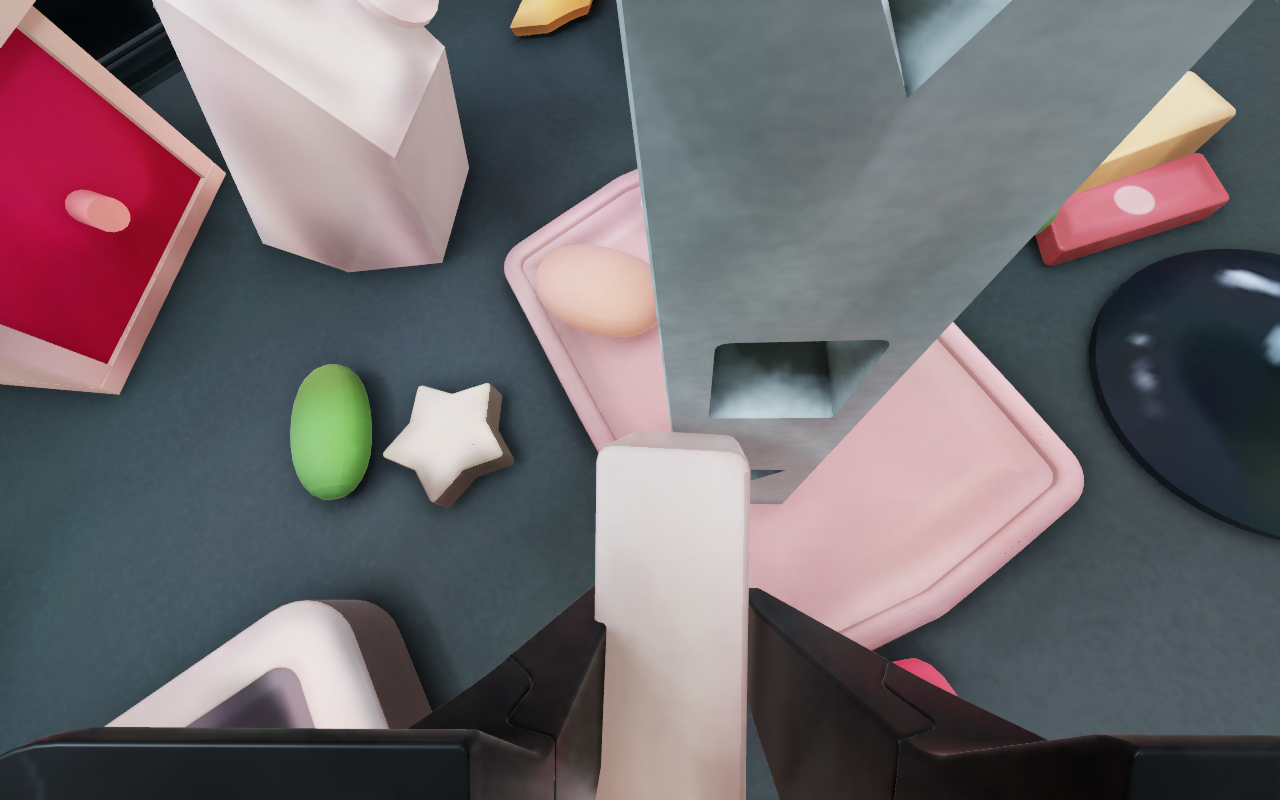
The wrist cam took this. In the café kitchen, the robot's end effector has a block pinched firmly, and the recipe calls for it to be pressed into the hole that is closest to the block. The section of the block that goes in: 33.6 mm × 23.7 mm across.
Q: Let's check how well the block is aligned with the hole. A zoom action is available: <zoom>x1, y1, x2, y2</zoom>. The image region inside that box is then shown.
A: <zoom>370, 140, 1030, 800</zoom>
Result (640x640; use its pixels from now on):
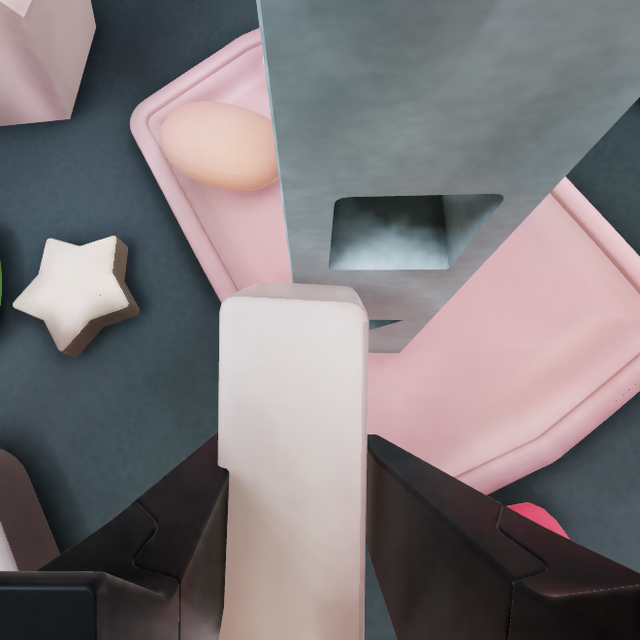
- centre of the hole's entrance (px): x=401, y=239
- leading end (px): x=298, y=288
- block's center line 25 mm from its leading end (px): x=295, y=422
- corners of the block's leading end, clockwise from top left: x=218, y=294, x=252, y=279, x=356, y=283, x=365, y=300
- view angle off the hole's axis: 68 degrees
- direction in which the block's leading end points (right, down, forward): [0.02, -1.00, -0.02]
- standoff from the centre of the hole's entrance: 8 mm
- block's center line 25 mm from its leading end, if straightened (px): x=297, y=431
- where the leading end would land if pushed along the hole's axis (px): x=299, y=248

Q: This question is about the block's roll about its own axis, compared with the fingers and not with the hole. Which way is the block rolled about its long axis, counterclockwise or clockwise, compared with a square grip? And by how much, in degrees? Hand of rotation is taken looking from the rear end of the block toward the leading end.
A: 10 degrees counterclockwise

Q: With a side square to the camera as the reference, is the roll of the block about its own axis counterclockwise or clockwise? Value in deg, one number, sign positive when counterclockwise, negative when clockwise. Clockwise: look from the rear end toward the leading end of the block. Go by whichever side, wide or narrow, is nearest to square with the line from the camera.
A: +4

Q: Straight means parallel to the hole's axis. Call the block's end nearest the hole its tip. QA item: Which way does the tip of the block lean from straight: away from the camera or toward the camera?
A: The tip leans 22° toward the camera.

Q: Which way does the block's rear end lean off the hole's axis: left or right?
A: left

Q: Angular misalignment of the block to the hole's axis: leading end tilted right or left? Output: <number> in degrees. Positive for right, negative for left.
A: +3

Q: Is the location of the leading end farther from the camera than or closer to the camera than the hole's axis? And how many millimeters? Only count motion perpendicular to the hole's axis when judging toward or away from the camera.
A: 3 mm farther

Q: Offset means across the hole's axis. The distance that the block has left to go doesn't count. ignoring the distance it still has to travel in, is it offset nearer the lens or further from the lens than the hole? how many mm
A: further from the lens, 3 mm

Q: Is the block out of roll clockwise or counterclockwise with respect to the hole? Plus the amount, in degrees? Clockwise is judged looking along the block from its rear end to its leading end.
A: 2 degrees counterclockwise

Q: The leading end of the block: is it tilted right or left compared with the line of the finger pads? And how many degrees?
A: 0 degrees
